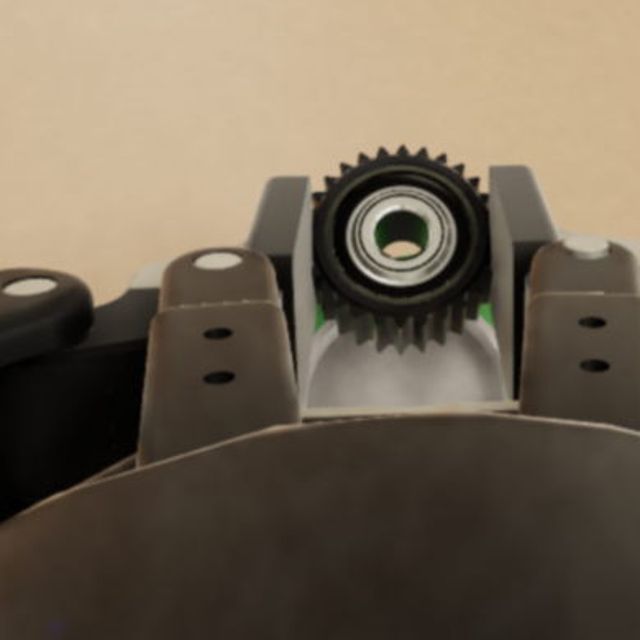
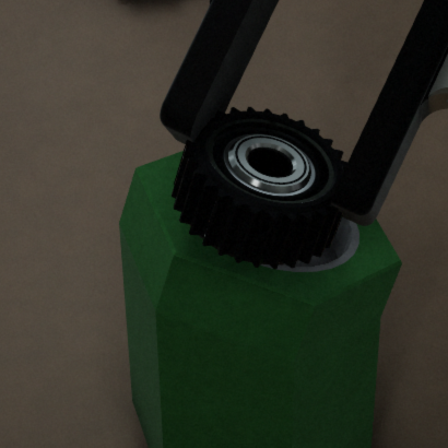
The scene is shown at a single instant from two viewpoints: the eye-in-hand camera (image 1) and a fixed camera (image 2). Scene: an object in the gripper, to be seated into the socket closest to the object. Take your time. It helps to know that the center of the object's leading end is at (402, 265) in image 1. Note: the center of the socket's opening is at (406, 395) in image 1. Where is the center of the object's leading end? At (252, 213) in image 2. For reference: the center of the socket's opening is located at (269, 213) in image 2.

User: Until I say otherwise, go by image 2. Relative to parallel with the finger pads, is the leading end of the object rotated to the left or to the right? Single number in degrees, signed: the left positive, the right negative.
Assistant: 0.2
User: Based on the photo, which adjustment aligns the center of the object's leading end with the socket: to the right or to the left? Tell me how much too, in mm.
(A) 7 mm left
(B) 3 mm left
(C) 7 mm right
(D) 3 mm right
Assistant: D
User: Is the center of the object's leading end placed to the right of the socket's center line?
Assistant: No
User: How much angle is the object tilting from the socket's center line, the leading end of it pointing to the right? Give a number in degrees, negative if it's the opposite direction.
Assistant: 0.2
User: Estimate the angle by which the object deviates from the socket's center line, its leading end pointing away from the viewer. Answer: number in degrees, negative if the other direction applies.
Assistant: 6.7
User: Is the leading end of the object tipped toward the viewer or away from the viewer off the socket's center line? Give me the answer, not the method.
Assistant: Away
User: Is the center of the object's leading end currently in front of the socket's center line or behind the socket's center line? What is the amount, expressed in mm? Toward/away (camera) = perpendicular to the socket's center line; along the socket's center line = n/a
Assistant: In front, 17 mm
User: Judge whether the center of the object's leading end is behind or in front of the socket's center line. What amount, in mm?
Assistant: In front, 17 mm
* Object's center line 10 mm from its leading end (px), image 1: (401, 238)
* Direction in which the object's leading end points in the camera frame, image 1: [-0.06, 0.46, 0.89]
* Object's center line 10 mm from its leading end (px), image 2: (267, 169)
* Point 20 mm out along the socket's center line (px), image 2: (301, 121)
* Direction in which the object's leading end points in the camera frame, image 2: [-0.24, 0.76, 0.60]
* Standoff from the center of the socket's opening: 10 mm
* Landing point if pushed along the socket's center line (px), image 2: (237, 259)
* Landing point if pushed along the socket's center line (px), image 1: (401, 283)
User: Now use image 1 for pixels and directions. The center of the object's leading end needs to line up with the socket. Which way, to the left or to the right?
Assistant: Right
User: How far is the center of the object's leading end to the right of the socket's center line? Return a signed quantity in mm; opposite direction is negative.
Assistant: -1
